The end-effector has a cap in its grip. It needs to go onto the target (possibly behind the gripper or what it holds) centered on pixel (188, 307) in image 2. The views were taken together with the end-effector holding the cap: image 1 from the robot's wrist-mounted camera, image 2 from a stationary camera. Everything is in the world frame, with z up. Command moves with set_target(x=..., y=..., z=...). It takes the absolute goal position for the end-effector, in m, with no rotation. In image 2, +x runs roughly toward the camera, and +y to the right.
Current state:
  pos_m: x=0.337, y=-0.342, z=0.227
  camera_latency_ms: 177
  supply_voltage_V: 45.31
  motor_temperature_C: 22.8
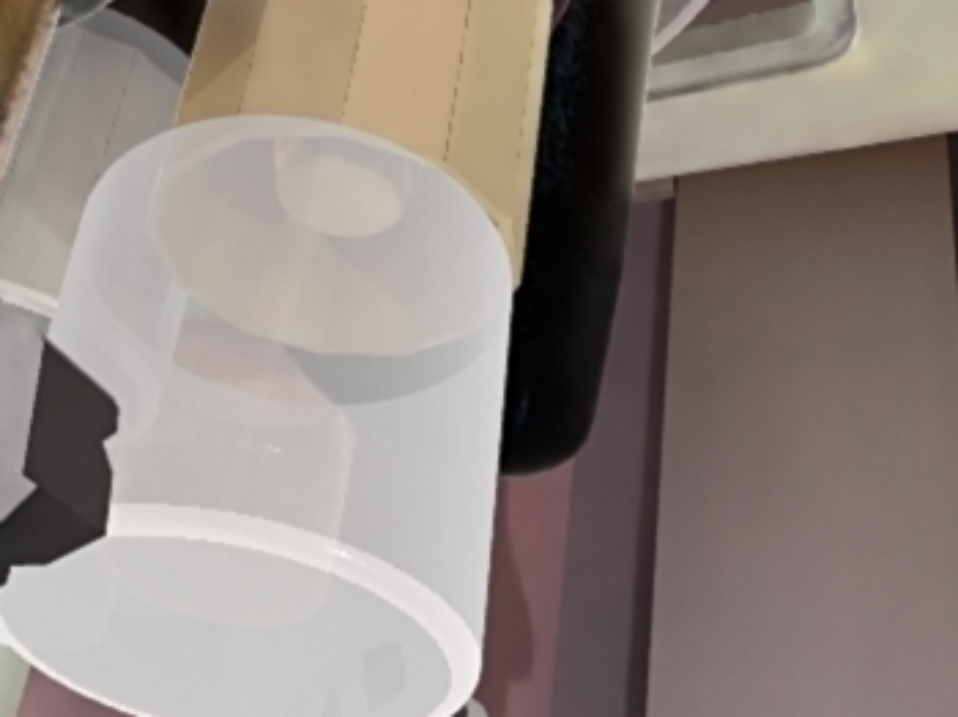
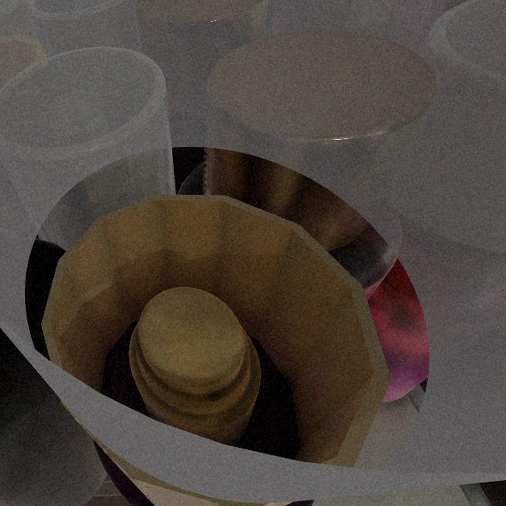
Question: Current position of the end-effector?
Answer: x=0.337, y=-0.342, z=0.227
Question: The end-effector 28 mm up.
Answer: set_target(x=0.337, y=-0.342, z=0.255)
